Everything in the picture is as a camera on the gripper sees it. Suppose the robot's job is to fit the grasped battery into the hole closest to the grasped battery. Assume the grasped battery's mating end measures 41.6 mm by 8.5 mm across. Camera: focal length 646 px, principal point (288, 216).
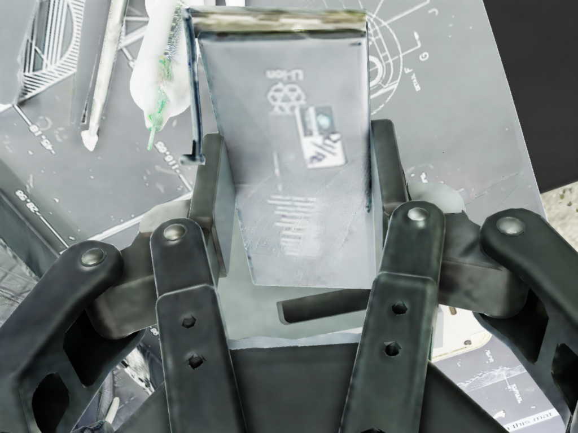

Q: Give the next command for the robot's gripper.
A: Tilt the grasped battery's rear end 8.3° farther from the camera, pivoting on its leading end. Turn it 15.8° counterclockwise, as seen from its rear end. Shift the grasped battery 9.3 mm right and 10.7 mm farther from the camera. Then guide it straight in.
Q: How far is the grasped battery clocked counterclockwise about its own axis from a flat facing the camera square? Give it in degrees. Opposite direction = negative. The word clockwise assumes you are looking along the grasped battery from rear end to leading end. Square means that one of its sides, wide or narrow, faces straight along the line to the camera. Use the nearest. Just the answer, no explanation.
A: -10.5
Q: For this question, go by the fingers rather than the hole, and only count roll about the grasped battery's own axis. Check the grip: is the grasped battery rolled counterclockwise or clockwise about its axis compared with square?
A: Clockwise
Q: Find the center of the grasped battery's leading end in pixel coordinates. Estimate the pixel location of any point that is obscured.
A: (314, 280)
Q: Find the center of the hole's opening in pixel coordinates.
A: (343, 301)
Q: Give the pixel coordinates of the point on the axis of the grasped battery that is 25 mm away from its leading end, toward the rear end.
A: (308, 229)
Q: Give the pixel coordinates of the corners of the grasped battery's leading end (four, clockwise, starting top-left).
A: (256, 270), (376, 272), (375, 291), (252, 288)
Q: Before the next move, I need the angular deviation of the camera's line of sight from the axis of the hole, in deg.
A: 46.7
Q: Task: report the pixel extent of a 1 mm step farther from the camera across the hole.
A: 1.9
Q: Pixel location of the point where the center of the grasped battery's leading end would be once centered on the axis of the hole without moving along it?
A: (338, 257)
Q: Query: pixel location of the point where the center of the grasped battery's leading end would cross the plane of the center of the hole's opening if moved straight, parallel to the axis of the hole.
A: (319, 324)
